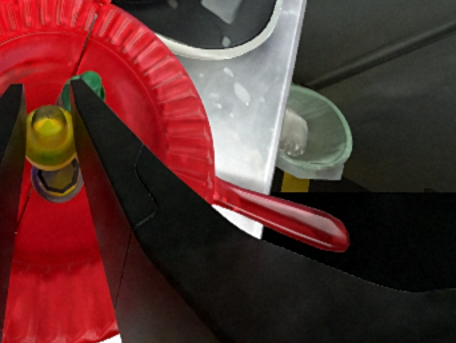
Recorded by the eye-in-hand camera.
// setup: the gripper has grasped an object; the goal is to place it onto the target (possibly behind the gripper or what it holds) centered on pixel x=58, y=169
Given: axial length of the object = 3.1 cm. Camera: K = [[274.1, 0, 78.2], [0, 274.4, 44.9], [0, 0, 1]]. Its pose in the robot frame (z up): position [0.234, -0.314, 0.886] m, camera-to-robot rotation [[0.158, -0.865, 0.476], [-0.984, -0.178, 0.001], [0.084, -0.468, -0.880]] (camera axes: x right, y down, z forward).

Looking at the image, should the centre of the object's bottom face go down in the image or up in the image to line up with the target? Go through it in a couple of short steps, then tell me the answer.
Bottom at [51, 141], target at [58, 169]
Gap along the axis ≈ 7.7 mm
Pushed straight on, it lands at [51, 144]
Its miss has a component of 25.1 px up in the image
Scale that way ≈ 2.7 px/mm
Offset = 25.1 / 2.7 = 9.3 mm
Answer: Down
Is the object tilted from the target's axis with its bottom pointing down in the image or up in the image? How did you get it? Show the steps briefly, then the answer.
Bottom at [51, 141]
30 mm back along its center line: [48, 120]
If it were straight, that would be at [50, 124]
The difference has a component of 4.0 px up in the image
At about 3.57 px/mm, that's 4.0 / 3.57 = 1.1 mm
Its rear end leans asin(1.1 / 30) = 2° that way, so its bottom points down in the image
Answer: Down
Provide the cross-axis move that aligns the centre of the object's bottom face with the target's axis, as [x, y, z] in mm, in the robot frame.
[-8.6, -4.9, 0.0]
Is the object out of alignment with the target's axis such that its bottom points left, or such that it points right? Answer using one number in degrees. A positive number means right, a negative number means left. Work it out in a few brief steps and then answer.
Bottom at [51, 141]
30 mm back along its center line: [48, 120]
If it were straight, that would be at [50, 124]
The difference has a component of 1.8 px left
At about 3.52 px/mm, that's 1.8 / 3.52 = 0.5 mm
Its rear end leans asin(0.5 / 30) = 1° that way, so its bottom points right
Answer: 1
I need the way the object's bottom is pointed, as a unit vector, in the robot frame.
[-0.03, -0.02, -1.00]
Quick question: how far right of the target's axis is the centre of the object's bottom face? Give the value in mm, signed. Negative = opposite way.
-3.5
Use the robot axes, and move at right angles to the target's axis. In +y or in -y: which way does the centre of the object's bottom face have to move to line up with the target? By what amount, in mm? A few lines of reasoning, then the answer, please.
Move right ≈ 3.5 mm, along [0.16, -0.99, 0.00]
Move down in the image ≈ 9.3 mm, along [-0.99, -0.16, 0.00]
y: 3.5 × -0.99 + 9.3 × -0.16 = -5.0 mm
Answer: -y, 5.0 mm
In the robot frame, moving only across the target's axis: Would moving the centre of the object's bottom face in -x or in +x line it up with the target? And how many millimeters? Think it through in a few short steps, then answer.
Move right ≈ 3.5 mm, along [0.16, -0.99, 0.00]
Move down in the image ≈ 9.3 mm, along [-0.99, -0.16, 0.00]
x: 3.5 × 0.16 + 9.3 × -0.99 = -8.6 mm
Answer: -x, 8.6 mm
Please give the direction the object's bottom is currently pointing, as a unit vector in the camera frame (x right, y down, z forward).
[-0.07, 0.50, 0.86]
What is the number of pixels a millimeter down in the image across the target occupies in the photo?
2.8
